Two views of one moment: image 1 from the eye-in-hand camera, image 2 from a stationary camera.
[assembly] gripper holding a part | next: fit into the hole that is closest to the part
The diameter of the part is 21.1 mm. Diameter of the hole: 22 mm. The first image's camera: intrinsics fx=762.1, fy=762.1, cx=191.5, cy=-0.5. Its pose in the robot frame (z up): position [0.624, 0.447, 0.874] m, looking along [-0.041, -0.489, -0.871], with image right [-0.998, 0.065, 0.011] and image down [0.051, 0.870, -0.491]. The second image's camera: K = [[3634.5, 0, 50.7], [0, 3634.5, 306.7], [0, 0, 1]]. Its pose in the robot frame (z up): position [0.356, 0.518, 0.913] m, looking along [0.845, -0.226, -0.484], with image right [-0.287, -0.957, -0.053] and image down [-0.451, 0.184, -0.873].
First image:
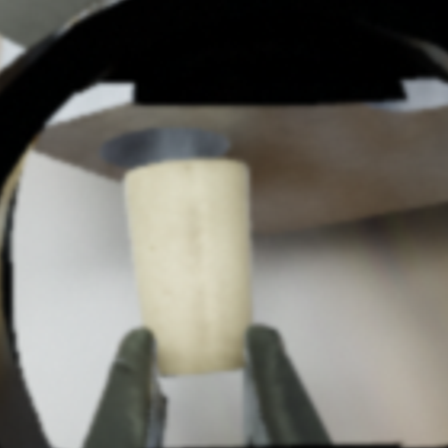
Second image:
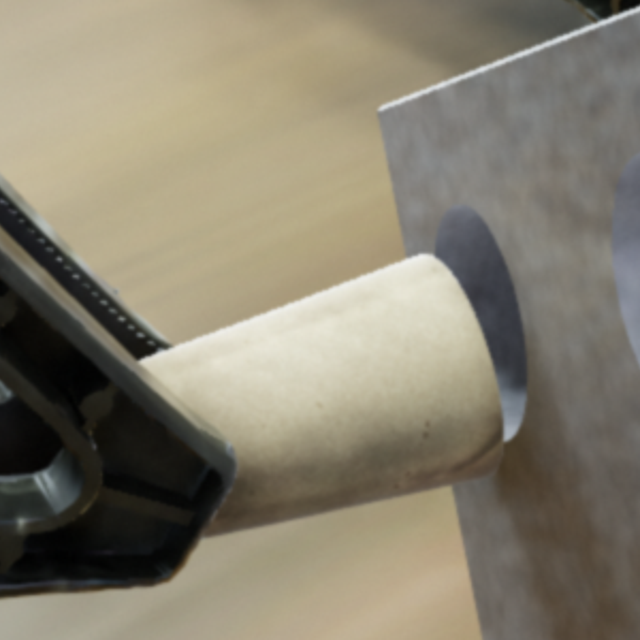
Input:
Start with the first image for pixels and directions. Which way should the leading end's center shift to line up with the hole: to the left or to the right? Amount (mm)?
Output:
3 mm left
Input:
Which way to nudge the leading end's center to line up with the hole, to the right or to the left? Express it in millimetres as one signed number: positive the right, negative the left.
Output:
-3
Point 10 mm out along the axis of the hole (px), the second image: (376,343)
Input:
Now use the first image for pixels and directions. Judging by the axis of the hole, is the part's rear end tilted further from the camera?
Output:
Yes
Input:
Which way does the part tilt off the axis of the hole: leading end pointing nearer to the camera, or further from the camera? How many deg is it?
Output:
5 deg nearer
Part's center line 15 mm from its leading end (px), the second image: (303,410)
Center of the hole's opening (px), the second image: (479,322)
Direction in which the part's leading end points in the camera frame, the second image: [0.94, -0.27, 0.20]
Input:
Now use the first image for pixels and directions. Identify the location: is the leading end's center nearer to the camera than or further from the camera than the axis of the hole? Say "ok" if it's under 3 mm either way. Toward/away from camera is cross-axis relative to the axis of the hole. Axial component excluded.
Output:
ok
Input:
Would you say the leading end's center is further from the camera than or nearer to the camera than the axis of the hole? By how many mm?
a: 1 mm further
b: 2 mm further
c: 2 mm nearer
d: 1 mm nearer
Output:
b
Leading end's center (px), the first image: (185,172)
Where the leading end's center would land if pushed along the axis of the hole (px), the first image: (184,152)
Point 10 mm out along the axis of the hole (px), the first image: (167,209)
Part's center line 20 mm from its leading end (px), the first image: (195,299)
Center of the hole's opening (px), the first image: (164,150)
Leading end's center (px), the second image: (457,364)
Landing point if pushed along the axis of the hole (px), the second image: (493,357)
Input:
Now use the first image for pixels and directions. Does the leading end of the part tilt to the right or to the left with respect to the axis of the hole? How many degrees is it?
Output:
1 deg left
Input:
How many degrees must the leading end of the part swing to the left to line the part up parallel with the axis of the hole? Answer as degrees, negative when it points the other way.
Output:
-1
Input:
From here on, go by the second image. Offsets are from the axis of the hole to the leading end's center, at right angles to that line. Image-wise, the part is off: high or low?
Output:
Low
